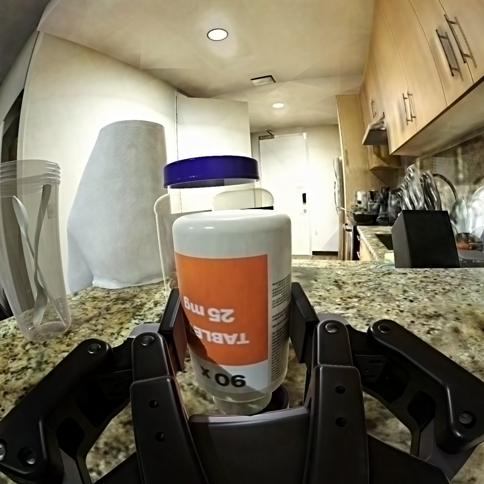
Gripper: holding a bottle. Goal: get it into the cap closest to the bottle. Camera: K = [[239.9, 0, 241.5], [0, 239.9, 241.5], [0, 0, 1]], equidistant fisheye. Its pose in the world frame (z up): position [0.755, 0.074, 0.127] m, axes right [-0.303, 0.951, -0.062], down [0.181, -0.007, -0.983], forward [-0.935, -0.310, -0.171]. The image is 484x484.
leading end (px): (242, 393)
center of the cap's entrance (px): (255, 397)
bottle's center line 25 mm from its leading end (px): (240, 363)
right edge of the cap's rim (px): (285, 394)
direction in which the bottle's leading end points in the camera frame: [0.05, 0.98, 0.20]
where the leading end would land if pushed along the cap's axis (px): (242, 398)
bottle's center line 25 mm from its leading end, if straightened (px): (239, 362)
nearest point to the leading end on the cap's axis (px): (255, 392)
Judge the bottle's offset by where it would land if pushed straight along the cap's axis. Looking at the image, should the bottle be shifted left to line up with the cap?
No
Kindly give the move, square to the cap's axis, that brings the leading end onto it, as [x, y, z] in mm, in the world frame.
[-2.5, 7.4, 0.0]
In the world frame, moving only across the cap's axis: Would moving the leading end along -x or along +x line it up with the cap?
-x
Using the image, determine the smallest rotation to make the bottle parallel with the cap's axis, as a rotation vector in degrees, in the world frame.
[2, -2, 0]
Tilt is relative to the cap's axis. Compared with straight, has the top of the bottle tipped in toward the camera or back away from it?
It has tipped 2 degrees in toward the camera.
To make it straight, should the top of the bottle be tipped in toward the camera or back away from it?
It should be tipped 2 degrees back away from the camera.
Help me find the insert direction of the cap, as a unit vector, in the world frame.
[0.00, 0.00, -1.00]
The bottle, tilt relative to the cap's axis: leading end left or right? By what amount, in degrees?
1 deg left
